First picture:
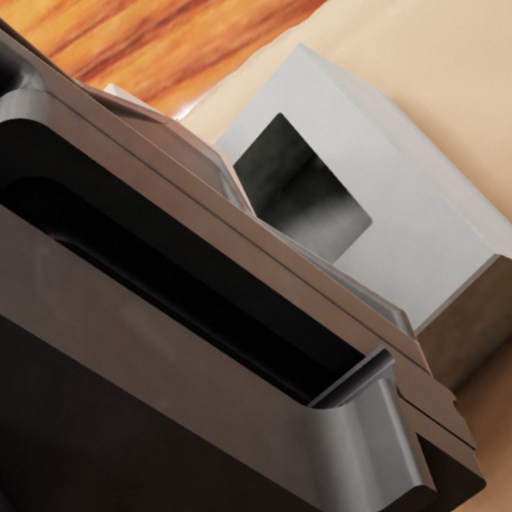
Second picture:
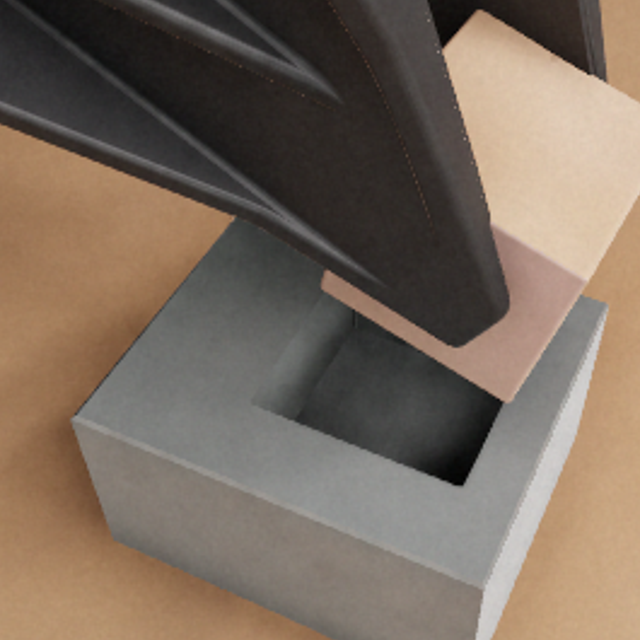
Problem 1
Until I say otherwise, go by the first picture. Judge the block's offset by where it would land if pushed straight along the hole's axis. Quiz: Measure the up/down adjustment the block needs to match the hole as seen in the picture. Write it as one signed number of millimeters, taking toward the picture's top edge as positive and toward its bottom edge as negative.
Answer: +8.9 mm

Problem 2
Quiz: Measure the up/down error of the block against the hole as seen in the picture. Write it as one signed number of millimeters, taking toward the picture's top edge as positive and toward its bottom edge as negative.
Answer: -8.9 mm

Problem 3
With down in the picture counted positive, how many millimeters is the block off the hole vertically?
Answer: 8.9 mm

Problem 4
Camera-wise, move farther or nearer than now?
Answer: Nearer

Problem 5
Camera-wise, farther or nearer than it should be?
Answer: Farther

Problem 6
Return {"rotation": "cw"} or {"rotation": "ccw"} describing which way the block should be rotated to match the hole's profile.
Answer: {"rotation": "ccw"}

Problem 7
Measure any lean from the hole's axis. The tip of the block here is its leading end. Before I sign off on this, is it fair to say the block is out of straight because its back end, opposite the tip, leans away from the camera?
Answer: Yes

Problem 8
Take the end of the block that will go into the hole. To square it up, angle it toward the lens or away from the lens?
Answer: Away from the lens

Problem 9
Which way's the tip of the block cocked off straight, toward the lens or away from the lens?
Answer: Toward

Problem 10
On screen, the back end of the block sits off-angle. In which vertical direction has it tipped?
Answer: Up

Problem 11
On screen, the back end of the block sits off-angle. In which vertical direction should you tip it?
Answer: Down

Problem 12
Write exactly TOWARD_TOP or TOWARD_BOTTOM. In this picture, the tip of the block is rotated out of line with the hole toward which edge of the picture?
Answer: TOWARD_BOTTOM
